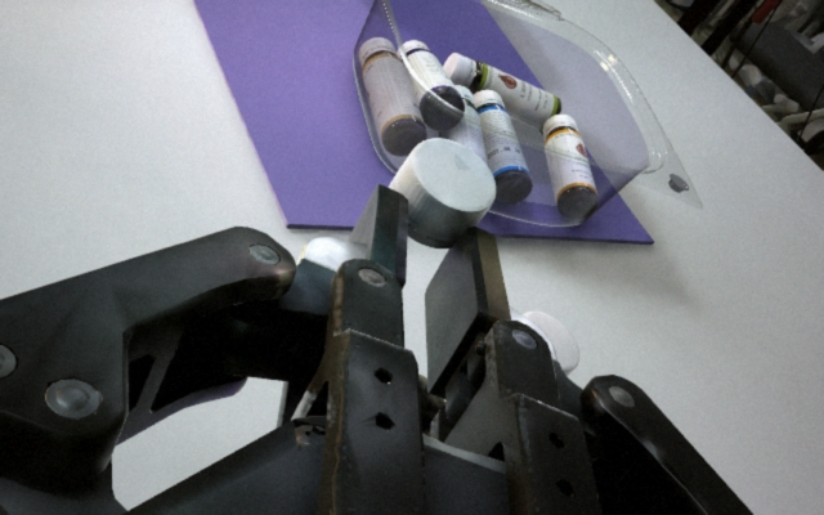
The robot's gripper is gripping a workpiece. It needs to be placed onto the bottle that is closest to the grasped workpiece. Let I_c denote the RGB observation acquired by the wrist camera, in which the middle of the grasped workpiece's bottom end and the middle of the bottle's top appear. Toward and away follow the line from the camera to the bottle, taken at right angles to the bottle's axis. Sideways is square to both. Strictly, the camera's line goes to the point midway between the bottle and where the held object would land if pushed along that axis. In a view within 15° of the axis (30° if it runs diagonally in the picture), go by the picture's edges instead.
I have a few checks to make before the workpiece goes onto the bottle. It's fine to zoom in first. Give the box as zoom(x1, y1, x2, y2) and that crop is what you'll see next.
zoom(190, 70, 630, 510)
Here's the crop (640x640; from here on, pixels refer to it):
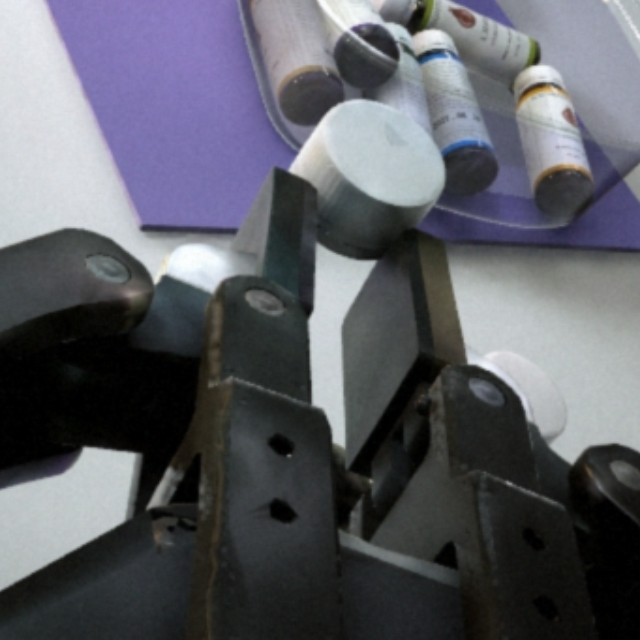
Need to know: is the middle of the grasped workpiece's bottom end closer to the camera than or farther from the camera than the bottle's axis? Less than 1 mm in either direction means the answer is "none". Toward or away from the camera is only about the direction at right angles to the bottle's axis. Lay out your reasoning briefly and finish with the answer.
Leading end at (346, 205), bottle at (331, 478)
Gap along the axis ≈ 38.8 mm
Pushed straight on, it lands at (240, 354)
Its miss has a component of 40.1 px farther from the camera
Scale that way ≈ 3.96 px/mm
Offset = 40.1 / 3.96 = 10.1 mm
Final answer: farther
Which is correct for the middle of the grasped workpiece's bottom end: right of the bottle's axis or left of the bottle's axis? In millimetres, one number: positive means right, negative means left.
-25.9
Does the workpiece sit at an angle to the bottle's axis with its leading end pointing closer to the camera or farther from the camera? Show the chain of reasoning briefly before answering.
If it were straight, the workpiece would be seen about 57° from end-on
It's seen about 47° from end-on
Its top leans 57 - 47 = 10° closer to the camera, so its leading end points farther from the camera
Final answer: farther
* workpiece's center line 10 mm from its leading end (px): (374, 166)
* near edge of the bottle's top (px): (312, 507)
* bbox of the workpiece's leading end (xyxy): [283, 153, 406, 261]
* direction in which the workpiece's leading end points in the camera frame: [-0.42, 0.56, 0.72]
